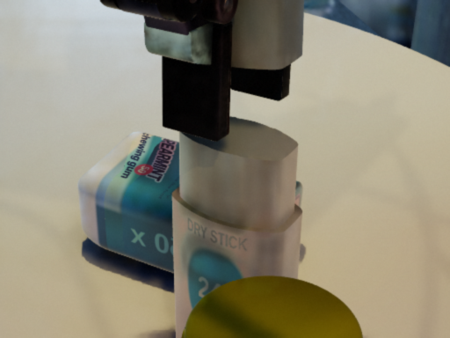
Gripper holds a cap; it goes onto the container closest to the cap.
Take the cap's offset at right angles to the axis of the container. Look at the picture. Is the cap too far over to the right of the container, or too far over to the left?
left
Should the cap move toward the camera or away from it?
toward
